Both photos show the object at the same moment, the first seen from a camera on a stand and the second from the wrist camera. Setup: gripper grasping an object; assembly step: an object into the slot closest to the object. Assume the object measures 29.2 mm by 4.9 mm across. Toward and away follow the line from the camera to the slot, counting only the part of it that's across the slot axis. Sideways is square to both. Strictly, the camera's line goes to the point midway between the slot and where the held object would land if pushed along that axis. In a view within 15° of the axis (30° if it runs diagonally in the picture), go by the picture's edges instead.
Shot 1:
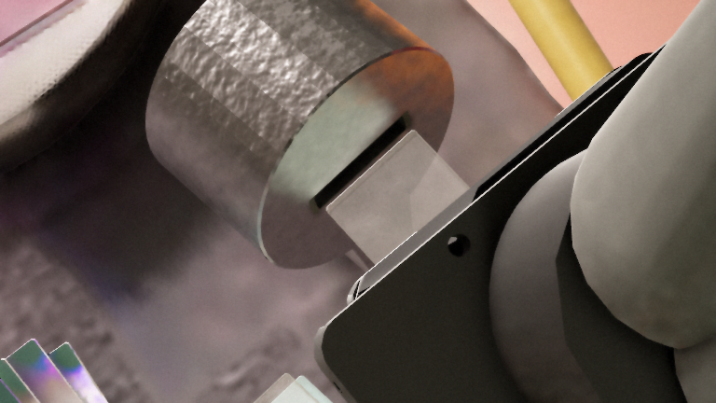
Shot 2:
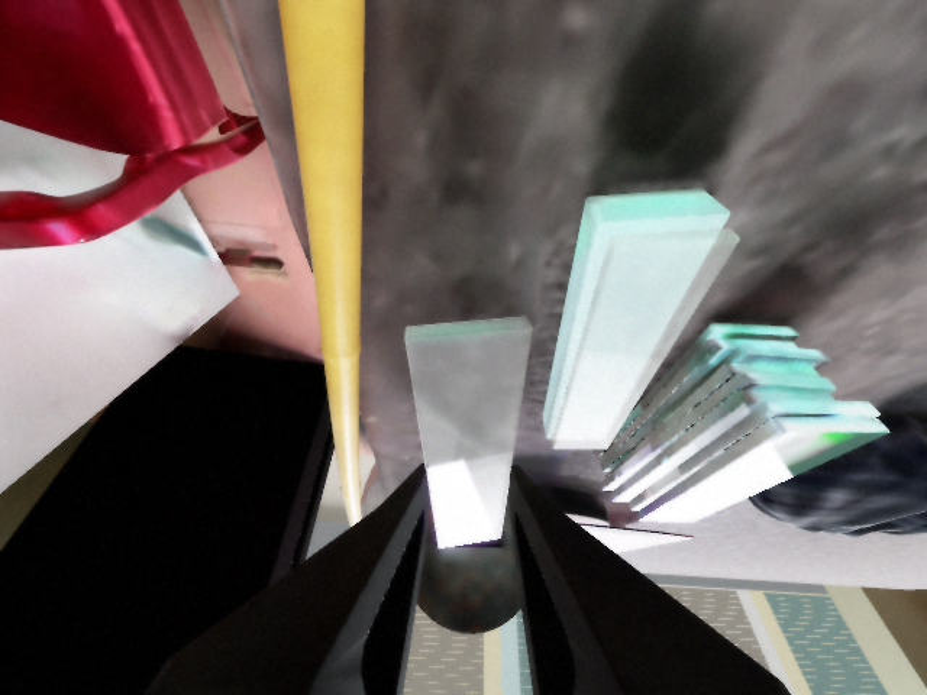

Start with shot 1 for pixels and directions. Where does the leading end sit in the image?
(370, 170)
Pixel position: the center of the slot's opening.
(360, 162)
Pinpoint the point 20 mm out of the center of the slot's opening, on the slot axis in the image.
(417, 209)
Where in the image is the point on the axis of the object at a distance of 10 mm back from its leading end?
(397, 199)
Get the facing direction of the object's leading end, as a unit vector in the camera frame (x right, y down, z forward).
[-0.65, -0.70, 0.31]
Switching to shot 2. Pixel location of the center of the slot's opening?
(469, 538)
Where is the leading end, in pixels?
(469, 537)
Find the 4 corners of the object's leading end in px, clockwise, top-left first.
(437, 537), (498, 527), (501, 538), (438, 548)
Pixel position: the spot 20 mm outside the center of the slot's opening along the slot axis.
(465, 529)
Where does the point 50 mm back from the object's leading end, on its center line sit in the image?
(469, 481)
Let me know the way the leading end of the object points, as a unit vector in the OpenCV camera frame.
[0.01, 0.80, 0.60]
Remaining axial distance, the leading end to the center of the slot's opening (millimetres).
3.7 mm
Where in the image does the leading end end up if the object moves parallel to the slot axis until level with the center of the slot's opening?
(469, 539)
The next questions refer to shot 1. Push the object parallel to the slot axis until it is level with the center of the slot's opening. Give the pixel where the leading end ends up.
(360, 162)
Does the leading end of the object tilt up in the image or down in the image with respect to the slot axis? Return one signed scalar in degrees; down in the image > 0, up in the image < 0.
-7.2
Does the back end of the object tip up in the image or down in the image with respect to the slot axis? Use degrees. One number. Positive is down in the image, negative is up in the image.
+7.2
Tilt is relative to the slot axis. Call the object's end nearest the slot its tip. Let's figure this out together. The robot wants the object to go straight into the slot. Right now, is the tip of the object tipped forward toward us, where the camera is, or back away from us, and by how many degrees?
Forward toward us, 9.6 degrees.
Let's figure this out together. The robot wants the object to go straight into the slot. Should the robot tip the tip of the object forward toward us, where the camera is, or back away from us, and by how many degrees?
Back away from us, 9.6 degrees.
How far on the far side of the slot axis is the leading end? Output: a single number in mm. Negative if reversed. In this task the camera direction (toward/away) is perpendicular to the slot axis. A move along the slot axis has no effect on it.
-0.3
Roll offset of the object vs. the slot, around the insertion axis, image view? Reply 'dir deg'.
ccw 10.1
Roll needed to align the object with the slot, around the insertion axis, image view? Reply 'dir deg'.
cw 10.1
